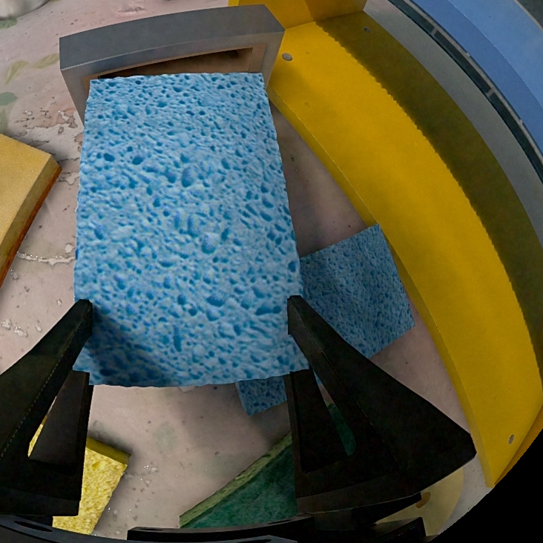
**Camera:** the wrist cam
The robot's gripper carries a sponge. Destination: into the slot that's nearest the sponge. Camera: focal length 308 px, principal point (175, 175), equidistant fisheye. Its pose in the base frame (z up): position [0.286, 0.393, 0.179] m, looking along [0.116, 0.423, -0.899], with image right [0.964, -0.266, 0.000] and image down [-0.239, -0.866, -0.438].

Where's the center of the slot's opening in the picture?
(178, 70)

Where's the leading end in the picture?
(176, 84)

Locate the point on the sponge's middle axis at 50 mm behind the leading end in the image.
(182, 187)

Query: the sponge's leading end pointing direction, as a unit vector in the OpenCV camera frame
[-0.04, -0.91, 0.41]

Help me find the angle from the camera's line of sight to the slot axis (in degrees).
47°

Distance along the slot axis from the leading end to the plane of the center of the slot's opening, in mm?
11.7 mm

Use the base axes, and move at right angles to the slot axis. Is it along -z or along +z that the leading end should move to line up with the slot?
-z

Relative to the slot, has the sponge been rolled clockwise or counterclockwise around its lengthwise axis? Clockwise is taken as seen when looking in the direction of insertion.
Counterclockwise

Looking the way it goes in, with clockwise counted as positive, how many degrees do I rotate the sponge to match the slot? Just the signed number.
+2

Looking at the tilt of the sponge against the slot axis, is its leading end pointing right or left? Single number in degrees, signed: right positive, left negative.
13

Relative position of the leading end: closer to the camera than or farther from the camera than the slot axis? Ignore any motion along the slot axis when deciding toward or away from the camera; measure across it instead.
Closer

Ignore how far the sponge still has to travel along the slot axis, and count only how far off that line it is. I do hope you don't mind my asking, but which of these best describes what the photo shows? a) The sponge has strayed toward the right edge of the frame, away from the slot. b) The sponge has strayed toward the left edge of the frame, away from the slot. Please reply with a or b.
b

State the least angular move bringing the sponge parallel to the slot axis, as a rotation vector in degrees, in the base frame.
[-2, 0, 13]

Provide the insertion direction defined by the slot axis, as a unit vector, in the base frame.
[0.00, 1.00, 0.00]

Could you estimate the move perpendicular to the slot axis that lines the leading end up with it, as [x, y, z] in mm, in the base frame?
[4.5, 0.0, -3.6]

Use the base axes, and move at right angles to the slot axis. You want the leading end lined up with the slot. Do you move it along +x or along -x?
+x

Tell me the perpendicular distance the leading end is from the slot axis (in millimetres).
5.8 mm
